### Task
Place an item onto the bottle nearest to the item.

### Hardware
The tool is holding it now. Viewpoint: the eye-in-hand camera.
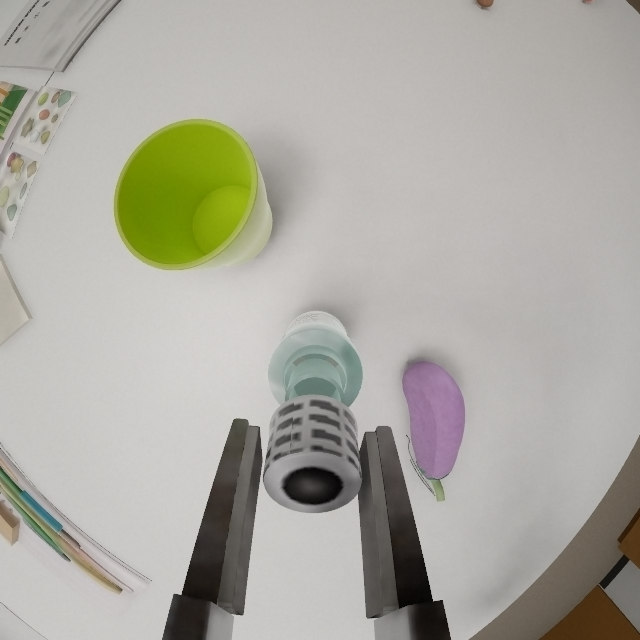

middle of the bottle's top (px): (314, 401)
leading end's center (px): (313, 430)
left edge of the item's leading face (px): (269, 429)
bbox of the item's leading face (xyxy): [269, 394, 357, 461]
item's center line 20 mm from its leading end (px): (312, 478)
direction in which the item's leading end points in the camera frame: [0.00, -0.34, 0.94]
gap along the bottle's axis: 10 mm
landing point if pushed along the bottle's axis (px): (313, 418)
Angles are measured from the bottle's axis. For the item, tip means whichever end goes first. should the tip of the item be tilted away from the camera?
yes
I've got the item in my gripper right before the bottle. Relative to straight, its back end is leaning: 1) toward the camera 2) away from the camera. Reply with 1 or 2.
2
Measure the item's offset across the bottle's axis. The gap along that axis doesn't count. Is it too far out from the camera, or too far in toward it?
Too far out from the camera, 6 mm.
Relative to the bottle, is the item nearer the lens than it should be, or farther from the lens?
Farther
